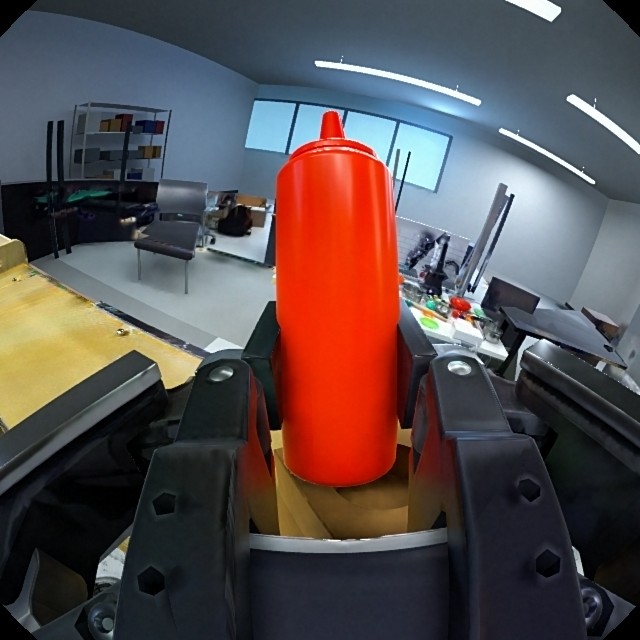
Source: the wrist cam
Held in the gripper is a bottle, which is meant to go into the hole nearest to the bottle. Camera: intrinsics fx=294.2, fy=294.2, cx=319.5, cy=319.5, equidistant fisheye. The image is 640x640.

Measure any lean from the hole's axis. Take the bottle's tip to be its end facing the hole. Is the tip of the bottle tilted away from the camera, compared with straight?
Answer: No

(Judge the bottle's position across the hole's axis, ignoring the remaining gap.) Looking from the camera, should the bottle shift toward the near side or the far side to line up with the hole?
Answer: Far side

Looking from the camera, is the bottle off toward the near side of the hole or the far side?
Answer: Near side

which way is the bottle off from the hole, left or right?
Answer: left
